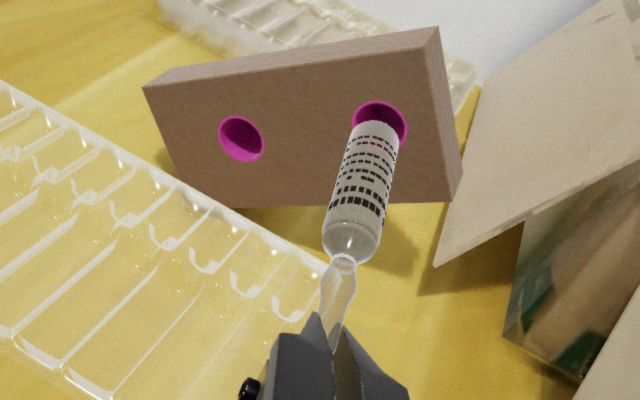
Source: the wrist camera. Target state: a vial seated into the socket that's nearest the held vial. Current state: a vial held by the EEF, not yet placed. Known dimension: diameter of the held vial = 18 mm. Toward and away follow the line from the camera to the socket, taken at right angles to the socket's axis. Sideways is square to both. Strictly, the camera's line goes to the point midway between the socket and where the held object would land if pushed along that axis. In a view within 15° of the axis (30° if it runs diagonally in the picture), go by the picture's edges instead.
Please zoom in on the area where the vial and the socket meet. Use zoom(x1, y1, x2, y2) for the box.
zoom(290, 20, 520, 250)
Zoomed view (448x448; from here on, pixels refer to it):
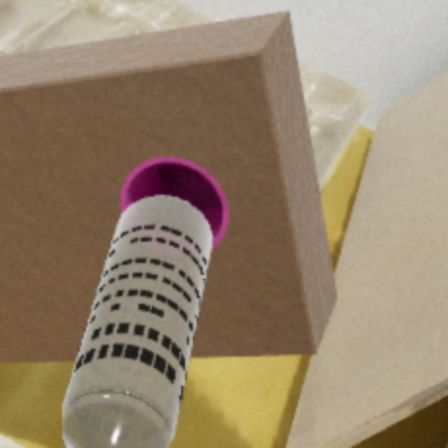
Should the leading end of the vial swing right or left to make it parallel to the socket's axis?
right
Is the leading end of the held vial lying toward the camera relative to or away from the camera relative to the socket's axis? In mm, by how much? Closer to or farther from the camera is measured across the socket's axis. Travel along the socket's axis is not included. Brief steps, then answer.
Leading end at (165, 231), socket at (173, 209)
Gap along the axis ≈ 4.7 mm
Pushed straight in, it lands at (172, 220)
Its miss has a component of 9.6 px away from the camera
Scale that way ≈ 4.62 px/mm
Offset = 9.6 / 4.62 = 2.1 mm
Final answer: away, 2.1 mm
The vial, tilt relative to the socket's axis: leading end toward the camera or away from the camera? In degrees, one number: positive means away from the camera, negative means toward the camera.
-3
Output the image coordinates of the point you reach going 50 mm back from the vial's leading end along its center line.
(118, 421)
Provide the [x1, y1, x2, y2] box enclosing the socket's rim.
[125, 162, 222, 254]
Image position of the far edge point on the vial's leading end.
(143, 263)
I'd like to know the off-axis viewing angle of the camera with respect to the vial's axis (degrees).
37°
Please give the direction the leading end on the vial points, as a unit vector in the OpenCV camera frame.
[0.21, -0.66, 0.72]
